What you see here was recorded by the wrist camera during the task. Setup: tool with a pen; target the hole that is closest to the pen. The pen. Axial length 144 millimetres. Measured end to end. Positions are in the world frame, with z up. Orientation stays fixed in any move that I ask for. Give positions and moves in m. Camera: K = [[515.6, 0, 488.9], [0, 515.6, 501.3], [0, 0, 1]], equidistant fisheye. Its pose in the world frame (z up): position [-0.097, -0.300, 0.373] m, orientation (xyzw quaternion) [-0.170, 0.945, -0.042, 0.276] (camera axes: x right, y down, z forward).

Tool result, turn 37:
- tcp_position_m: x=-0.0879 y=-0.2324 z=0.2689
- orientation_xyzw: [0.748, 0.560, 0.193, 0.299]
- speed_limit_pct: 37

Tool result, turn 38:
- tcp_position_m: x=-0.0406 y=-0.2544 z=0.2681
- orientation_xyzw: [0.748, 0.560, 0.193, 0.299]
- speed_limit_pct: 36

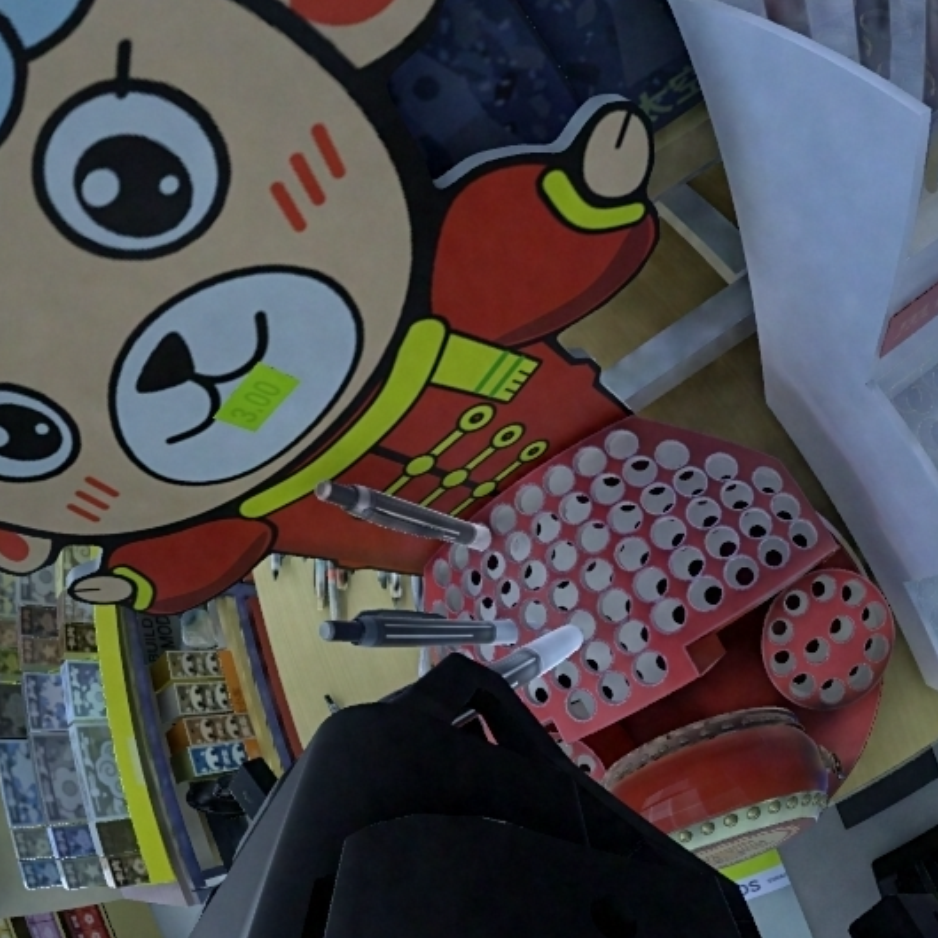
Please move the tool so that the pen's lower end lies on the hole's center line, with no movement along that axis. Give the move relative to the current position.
x=0.0018 y=-0.0017 z=0.0000

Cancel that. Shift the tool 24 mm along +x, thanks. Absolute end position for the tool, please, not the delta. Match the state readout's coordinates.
x=-0.0166 y=-0.2544 z=0.2681
